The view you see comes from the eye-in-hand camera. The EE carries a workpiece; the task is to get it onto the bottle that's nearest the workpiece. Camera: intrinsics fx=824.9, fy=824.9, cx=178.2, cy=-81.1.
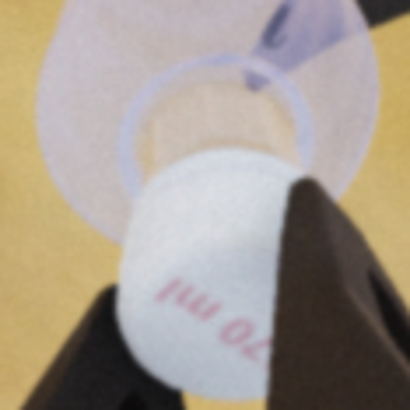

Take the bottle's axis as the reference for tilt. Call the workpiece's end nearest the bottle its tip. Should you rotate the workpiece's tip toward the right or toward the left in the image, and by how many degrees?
Toward the left, 4.5°
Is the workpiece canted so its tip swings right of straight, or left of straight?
Right
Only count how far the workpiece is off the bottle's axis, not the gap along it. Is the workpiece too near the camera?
No
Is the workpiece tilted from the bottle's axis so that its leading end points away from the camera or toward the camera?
toward
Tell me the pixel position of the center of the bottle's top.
[225, 201]
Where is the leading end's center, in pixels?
[230, 228]
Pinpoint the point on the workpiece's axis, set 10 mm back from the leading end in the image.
[232, 277]
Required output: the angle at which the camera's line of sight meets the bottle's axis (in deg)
34.8
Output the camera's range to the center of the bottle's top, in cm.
14.3 cm
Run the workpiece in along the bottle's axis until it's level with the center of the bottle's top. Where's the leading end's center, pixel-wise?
[228, 214]
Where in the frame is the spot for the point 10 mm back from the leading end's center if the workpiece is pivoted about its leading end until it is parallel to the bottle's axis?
[236, 270]
